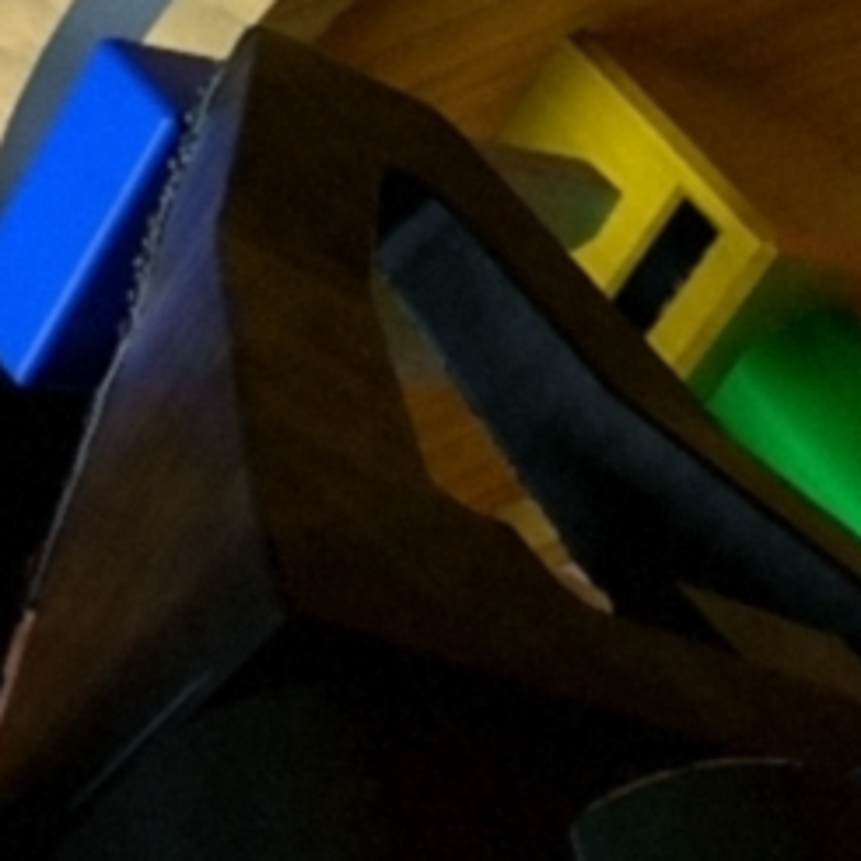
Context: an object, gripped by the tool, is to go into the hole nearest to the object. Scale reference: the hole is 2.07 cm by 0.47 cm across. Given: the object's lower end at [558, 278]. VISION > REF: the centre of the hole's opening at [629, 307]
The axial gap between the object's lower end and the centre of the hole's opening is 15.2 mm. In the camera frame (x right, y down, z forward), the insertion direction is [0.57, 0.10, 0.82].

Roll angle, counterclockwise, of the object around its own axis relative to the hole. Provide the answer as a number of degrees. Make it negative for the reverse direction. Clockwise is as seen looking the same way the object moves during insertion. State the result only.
3
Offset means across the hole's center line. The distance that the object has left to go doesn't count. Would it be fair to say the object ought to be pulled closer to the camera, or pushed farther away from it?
pushed
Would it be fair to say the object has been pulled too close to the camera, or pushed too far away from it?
pulled
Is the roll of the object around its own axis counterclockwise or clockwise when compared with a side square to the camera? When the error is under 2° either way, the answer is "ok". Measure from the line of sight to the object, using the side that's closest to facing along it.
Clockwise
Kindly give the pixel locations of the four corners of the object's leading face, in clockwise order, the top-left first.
[609, 171], [631, 193], [509, 383], [487, 360]
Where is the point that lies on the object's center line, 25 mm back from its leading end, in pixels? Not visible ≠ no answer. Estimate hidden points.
[338, 249]
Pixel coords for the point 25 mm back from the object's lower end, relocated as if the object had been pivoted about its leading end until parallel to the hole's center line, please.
[336, 250]
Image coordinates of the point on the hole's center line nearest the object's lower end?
[513, 294]
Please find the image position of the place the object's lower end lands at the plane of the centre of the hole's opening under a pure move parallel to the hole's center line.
[673, 292]
